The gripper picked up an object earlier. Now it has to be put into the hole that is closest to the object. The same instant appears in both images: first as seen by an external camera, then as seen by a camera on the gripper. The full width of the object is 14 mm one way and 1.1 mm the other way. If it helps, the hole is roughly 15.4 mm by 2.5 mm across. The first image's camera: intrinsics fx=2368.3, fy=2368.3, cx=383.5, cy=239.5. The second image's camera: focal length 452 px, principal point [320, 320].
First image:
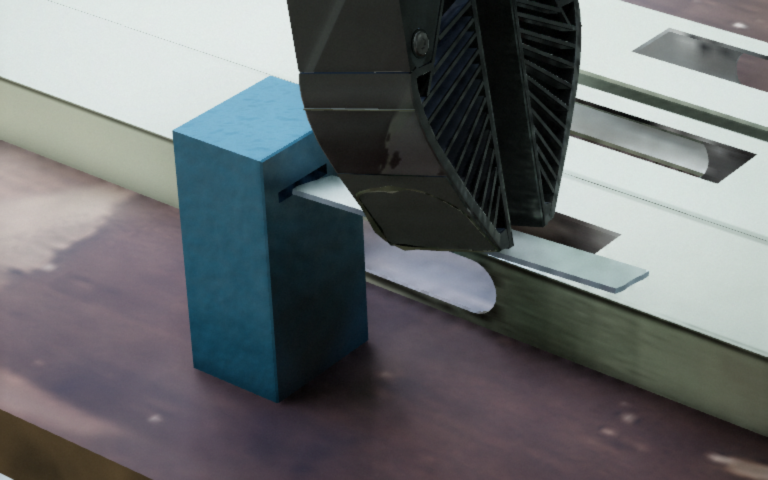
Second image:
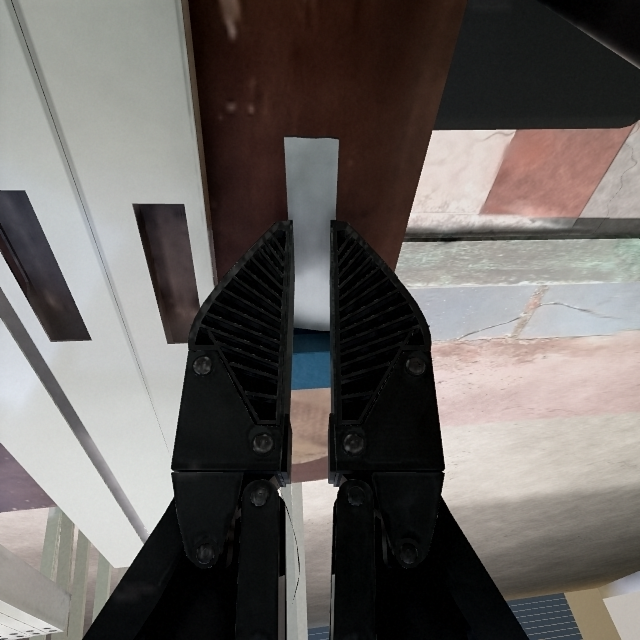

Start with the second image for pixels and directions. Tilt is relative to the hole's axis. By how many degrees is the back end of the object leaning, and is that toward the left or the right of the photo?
4°, toward the left.
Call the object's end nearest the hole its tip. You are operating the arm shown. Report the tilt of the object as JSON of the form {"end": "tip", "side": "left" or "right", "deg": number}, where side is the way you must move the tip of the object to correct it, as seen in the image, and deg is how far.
{"end": "tip", "side": "left", "deg": 4}
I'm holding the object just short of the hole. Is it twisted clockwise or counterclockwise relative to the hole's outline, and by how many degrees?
Clockwise, 13 degrees.
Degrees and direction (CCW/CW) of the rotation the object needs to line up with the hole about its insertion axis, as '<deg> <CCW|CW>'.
13 CCW
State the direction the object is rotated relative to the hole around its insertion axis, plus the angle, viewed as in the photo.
clockwise, 13°
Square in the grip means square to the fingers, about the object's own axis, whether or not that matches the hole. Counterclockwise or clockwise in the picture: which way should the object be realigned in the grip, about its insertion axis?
counterclockwise
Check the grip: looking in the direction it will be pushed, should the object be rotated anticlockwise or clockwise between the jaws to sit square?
It should be rotated anticlockwise between the jaws.
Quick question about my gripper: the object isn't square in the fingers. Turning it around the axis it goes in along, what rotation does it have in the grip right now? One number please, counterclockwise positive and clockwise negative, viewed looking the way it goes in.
-6°
